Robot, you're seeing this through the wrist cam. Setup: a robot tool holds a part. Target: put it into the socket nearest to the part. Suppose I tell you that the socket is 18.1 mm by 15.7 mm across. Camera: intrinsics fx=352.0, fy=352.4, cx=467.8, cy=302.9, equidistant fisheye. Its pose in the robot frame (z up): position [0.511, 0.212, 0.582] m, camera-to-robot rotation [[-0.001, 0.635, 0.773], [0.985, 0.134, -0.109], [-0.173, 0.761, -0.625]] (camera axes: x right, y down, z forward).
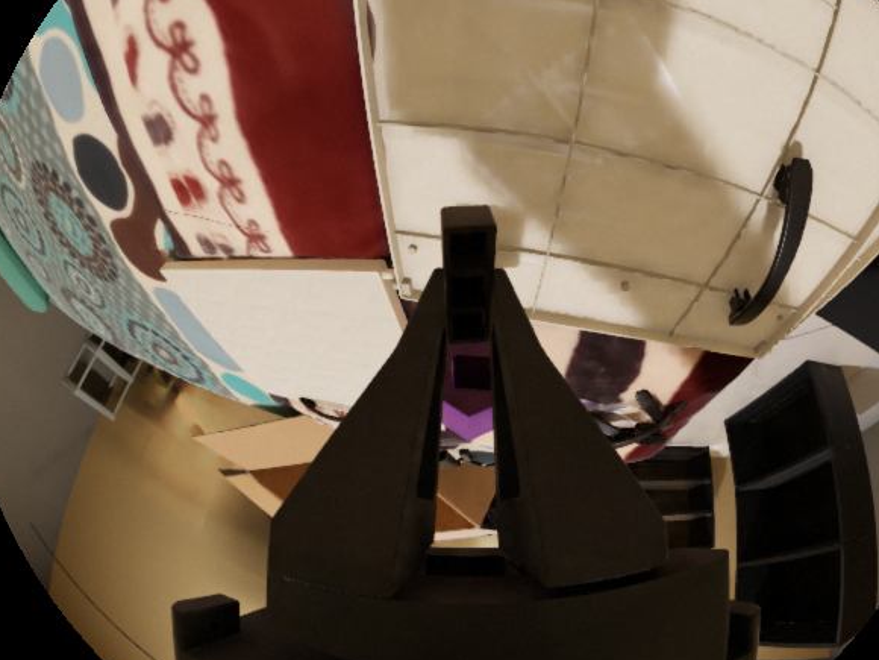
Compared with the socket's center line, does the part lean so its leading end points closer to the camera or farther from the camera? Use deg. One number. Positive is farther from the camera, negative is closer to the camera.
-8
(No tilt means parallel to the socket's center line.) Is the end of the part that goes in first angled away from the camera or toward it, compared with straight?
toward
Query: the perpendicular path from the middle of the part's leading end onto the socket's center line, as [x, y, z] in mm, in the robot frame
[0.0, 2.0, -2.5]
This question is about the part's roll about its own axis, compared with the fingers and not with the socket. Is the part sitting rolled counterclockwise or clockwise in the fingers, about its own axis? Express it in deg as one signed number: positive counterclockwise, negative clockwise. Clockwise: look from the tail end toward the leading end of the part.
7
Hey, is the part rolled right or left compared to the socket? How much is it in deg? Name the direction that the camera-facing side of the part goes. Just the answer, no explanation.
11° right
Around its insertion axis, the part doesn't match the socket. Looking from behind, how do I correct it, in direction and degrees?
Clockwise by 11°
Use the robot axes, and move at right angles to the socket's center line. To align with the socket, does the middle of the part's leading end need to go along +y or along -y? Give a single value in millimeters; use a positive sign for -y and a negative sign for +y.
-2.0
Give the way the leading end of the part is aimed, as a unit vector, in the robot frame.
[0.99, 0.02, 0.14]
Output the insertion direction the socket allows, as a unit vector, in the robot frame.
[1.00, 0.00, 0.00]
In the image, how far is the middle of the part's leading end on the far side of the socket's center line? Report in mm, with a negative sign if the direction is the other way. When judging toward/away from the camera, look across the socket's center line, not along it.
-2.2
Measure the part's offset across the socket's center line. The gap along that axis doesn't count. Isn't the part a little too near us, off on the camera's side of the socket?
Yes
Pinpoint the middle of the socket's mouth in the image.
[472, 371]
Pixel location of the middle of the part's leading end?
[466, 331]
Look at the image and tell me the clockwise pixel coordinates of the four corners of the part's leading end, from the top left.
[444, 320], [484, 317], [489, 342], [447, 345]
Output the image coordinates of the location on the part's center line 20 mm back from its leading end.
[467, 285]
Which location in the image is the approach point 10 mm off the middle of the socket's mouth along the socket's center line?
[472, 360]
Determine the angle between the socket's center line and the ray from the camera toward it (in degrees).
28
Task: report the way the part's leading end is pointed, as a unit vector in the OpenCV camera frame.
[-0.01, 0.74, 0.68]
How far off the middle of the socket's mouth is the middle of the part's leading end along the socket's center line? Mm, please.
33.2 mm
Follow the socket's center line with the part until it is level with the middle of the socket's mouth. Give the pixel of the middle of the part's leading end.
[466, 376]
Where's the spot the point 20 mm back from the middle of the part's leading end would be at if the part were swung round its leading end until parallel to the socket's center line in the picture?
[466, 291]
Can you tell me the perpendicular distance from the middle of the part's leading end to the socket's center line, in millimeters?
3.2
